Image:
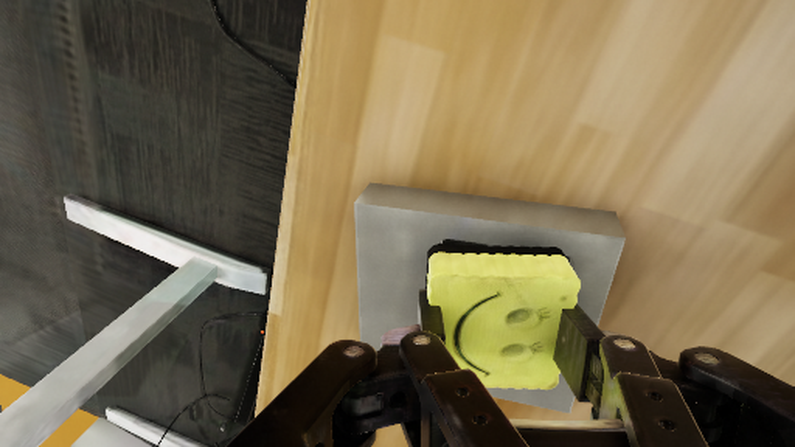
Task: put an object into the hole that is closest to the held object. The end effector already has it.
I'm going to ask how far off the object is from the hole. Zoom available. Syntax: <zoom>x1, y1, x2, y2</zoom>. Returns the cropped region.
<zoom>340, 157, 630, 447</zoom>
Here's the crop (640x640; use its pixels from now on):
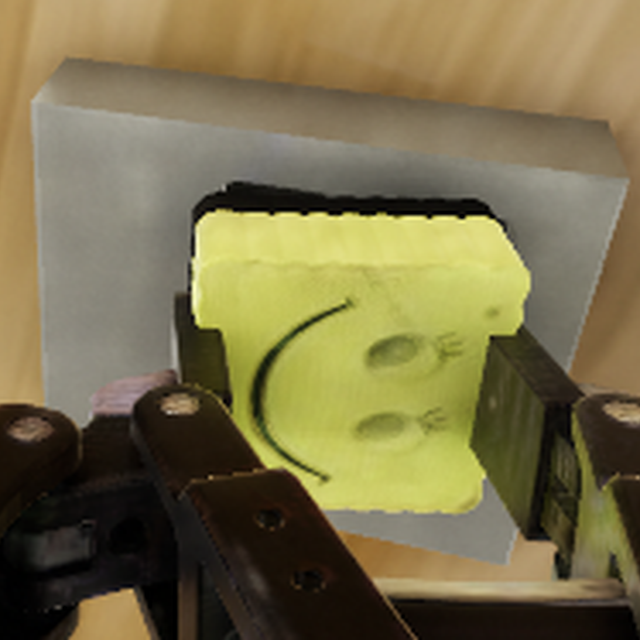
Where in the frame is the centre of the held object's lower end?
[327, 319]
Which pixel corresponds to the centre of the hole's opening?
[345, 318]
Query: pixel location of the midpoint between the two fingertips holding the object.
[331, 345]
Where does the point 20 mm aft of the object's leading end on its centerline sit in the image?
[348, 394]
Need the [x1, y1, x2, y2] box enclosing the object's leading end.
[180, 189, 497, 434]
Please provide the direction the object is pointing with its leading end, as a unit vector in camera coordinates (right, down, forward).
[0.03, -0.43, 0.90]
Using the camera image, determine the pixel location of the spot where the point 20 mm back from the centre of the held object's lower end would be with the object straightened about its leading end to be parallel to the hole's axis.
[318, 397]
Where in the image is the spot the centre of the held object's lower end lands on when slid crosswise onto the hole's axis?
[341, 362]
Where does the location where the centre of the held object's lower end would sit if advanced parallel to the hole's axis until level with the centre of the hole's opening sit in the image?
[332, 276]
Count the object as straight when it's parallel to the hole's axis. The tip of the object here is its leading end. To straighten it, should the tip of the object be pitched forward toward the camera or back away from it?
The tip should be pitched forward toward the camera.
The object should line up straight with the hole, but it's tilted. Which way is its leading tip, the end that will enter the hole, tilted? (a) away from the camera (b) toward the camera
a
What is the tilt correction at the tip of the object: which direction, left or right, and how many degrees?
Right, 13°
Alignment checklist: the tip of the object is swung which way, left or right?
left
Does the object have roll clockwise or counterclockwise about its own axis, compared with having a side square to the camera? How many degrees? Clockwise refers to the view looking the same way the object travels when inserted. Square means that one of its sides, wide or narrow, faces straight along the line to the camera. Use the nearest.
clockwise, 18°
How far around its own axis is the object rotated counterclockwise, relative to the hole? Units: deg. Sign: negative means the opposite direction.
0
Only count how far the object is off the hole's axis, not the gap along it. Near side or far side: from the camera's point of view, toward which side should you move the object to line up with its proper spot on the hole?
Far side
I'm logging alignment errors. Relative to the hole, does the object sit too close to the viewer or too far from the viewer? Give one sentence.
It sits too close to the viewer.
